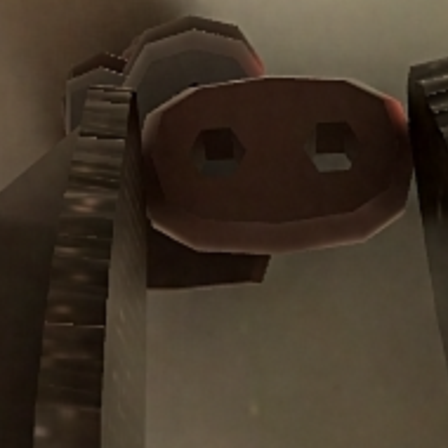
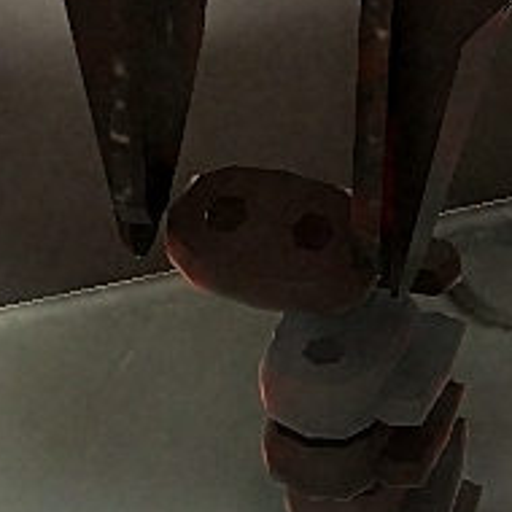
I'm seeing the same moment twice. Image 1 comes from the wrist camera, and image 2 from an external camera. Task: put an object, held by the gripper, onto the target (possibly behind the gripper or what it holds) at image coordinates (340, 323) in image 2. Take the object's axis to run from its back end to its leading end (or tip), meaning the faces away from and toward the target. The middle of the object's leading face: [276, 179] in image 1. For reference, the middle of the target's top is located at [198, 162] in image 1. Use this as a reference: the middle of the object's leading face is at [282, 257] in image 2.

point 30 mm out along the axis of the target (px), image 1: [187, 196]
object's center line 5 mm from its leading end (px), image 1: [275, 159]
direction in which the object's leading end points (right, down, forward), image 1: [0.04, 0.23, 0.97]
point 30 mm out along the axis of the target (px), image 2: [329, 77]
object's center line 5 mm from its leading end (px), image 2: [273, 233]
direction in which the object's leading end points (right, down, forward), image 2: [0.13, 0.45, 0.88]
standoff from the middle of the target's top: 6 mm
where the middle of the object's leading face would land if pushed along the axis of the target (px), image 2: [285, 303]
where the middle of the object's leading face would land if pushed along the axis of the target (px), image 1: [274, 173]

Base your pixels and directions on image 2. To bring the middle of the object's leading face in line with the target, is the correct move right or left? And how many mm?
6 mm right

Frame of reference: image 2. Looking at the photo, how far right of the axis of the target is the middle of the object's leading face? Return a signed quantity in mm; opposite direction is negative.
-6

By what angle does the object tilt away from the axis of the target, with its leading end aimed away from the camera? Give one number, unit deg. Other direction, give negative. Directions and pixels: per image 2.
23

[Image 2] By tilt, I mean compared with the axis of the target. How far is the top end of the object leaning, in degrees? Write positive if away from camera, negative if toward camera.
-23°

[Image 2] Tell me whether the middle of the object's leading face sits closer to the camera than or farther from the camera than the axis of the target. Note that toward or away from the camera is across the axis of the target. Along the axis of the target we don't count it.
farther

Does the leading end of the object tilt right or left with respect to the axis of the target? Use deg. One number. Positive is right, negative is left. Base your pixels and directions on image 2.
8

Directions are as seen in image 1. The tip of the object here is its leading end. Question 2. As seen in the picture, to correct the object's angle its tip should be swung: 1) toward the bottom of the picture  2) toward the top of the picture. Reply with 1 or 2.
2

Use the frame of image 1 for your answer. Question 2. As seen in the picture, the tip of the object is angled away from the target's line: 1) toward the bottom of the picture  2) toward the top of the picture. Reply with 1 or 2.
1
